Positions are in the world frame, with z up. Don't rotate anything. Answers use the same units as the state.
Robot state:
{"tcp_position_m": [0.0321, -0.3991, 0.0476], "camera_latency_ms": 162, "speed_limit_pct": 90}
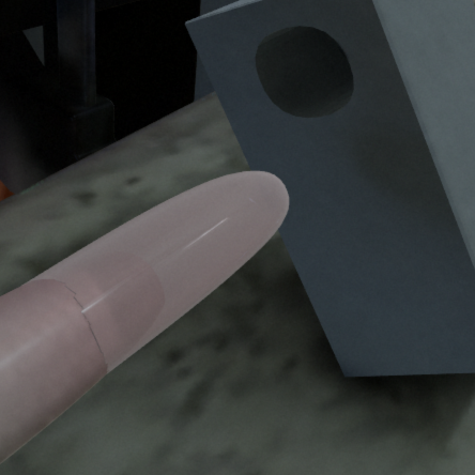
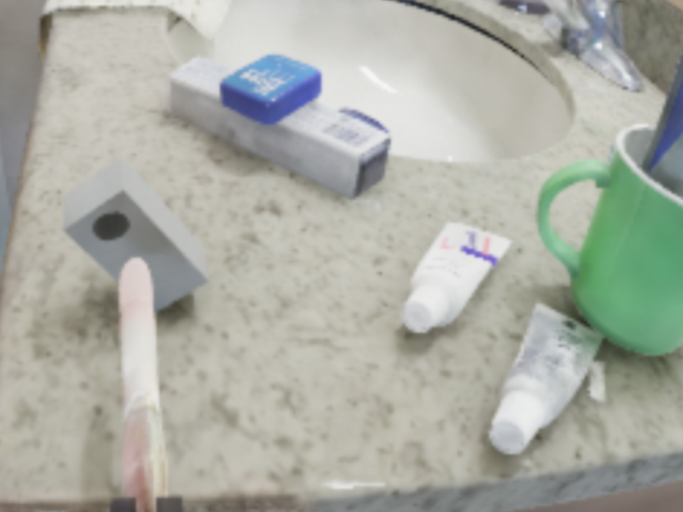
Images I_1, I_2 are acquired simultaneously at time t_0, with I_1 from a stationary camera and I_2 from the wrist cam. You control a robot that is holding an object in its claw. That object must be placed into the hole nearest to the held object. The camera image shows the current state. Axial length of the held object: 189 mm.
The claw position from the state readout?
[0.0321, -0.3991, 0.0476]

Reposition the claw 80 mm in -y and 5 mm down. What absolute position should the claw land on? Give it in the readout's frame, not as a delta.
[0.0321, -0.4791, 0.0426]
